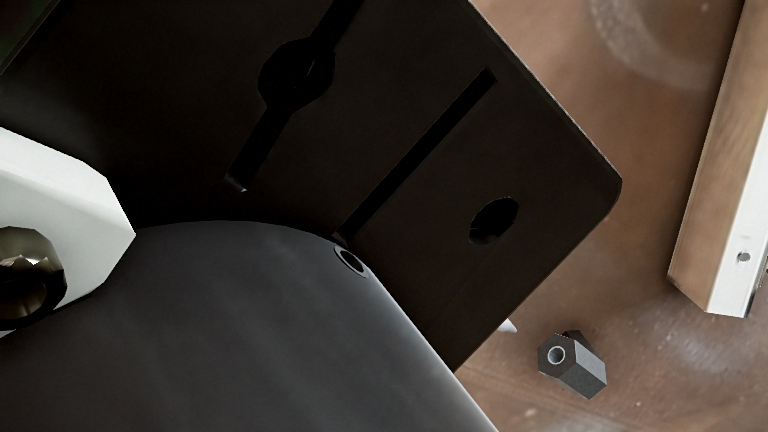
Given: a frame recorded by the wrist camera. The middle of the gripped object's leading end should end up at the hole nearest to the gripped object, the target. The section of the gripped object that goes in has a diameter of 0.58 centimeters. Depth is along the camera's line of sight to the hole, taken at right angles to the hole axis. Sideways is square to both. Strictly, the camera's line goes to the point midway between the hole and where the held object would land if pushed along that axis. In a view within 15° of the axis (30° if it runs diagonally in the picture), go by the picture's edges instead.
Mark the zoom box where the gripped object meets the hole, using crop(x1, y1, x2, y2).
crop(480, 300, 580, 400)
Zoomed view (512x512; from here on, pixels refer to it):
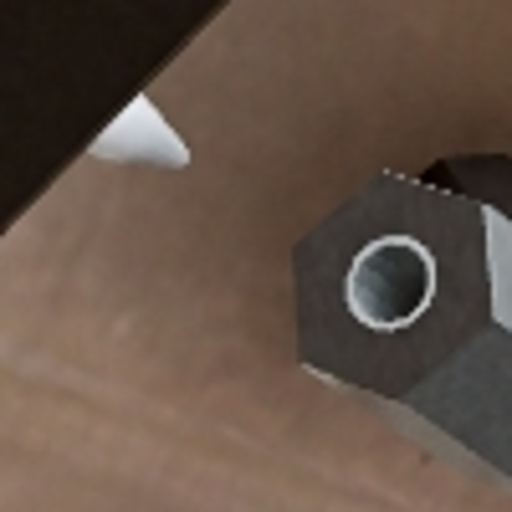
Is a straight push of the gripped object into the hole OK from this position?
Not yet. Swing the gripped object's rear end 3° toward the top of the picture and 10° away from the viewer, pivoting on its leading end. Shift the gripped object 2.0 mm toward the top of the picture and 2.0 mm away from the viewer. Then slide it straight in.
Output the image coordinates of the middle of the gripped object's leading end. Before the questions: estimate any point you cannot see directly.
(176, 156)
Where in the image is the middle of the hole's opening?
(390, 282)
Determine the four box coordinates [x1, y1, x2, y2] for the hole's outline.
[353, 243, 428, 321]
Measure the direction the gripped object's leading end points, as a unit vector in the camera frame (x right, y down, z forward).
[0.50, 0.32, 0.80]
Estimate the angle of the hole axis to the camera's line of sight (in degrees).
32°
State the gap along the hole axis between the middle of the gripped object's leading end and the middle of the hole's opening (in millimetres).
37.2 mm
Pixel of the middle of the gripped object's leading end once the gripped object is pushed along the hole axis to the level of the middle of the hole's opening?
(394, 315)
